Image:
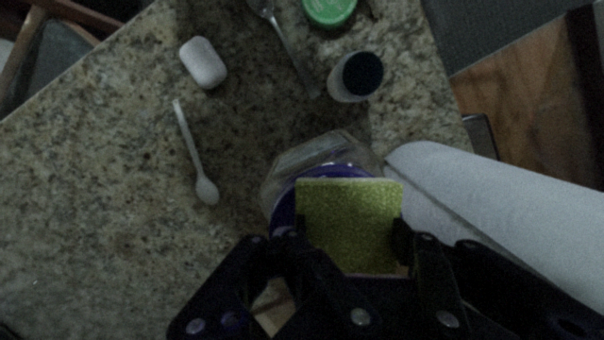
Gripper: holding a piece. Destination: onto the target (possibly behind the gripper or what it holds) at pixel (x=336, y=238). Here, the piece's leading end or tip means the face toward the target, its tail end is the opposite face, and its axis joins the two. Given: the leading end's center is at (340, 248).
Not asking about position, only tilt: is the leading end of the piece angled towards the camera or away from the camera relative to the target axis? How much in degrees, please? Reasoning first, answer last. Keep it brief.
If it were straight, the piece would be seen about 37° from end-on
It's seen about 32° from end-on
Its tail end leans 37 - 32 = 5° towards the camera, so its leading end points away from the camera
Answer: 5 degrees away

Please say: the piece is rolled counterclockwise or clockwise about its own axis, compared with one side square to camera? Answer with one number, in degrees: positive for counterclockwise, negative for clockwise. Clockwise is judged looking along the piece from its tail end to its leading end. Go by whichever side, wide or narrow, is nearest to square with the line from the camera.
-16

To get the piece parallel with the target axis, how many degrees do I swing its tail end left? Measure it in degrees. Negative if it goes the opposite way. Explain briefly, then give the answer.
Leading end at (340, 248)
20 mm back along its center line: (344, 264)
If it were straight, that would be at (344, 266)
The difference has a component of 0.6 px right
At about 1.45 px/mm, that's 0.6 / 1.45 = 0.4 mm
Its tail end leans asin(0.4 / 20) = 1° that way, so its leading end points left
Answer: 1
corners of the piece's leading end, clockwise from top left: (295, 176), (391, 177), (379, 311), (296, 310)
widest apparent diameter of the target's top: 135 px
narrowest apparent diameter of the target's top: 117 px
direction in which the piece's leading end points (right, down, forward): [0.01, -0.20, 0.98]
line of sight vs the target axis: 35 degrees
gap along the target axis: 12.8 mm
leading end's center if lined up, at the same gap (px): (338, 247)
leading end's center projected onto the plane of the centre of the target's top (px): (338, 238)
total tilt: 5 degrees
